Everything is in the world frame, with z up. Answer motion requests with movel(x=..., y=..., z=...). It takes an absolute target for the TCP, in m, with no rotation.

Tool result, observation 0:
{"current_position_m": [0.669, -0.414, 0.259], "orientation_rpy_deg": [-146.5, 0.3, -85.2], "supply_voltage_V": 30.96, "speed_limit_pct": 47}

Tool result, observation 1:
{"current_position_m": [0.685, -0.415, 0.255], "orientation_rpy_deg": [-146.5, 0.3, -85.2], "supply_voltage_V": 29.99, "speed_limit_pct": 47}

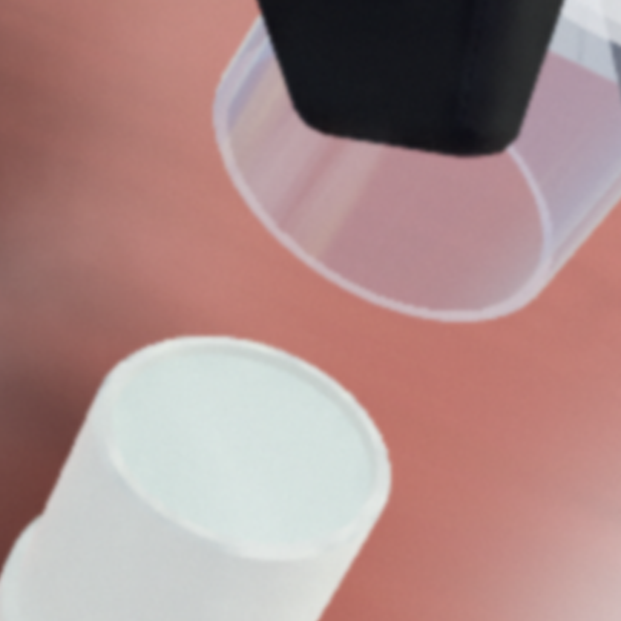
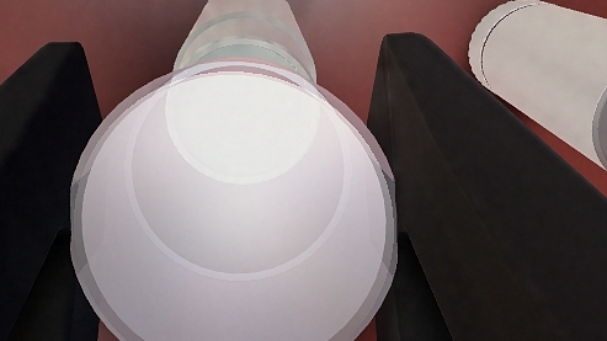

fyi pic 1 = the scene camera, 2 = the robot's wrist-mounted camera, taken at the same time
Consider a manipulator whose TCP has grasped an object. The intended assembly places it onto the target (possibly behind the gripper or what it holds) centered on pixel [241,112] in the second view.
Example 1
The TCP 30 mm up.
movel(x=0.685, y=-0.415, z=0.285)

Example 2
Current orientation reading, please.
[-146.5, 0.3, -85.2]
